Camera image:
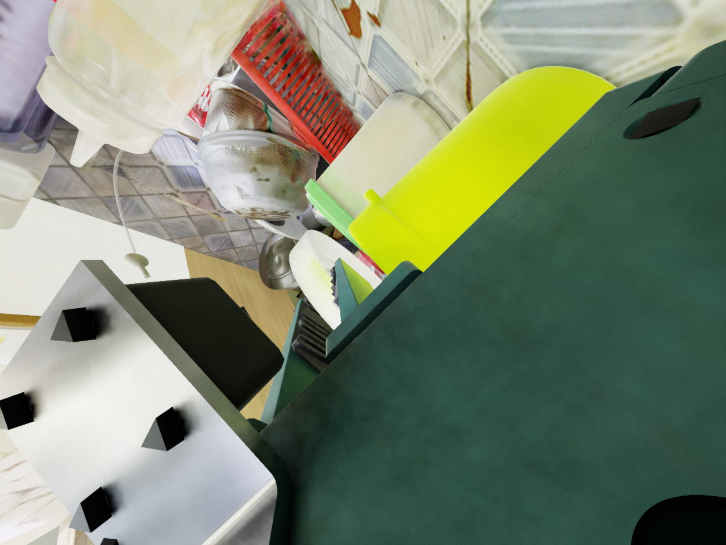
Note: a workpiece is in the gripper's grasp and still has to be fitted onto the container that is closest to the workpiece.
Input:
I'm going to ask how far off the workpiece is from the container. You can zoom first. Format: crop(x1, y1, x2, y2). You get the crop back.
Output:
crop(220, 120, 550, 450)
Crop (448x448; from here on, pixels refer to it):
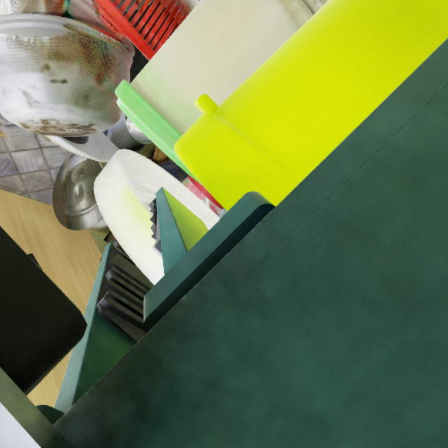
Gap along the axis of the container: 19.1 mm
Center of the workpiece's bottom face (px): [208, 226]
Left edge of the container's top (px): [177, 149]
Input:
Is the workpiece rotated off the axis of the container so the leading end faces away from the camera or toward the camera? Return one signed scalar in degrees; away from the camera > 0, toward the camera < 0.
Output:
0
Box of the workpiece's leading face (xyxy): [117, 147, 292, 323]
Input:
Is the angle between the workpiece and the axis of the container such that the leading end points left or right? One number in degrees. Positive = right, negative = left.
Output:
0
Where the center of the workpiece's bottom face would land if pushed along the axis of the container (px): [231, 202]
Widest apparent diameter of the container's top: 231 px
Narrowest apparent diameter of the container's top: 16 px
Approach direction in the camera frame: [0.68, -0.71, -0.16]
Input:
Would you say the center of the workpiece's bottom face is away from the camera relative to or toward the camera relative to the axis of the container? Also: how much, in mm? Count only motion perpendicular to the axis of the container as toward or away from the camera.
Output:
Unclear from this view: probably between 28.0 mm toward and 2.0 mm away. I'd look again from closer, or from another side.
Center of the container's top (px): [252, 222]
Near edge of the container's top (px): [250, 234]
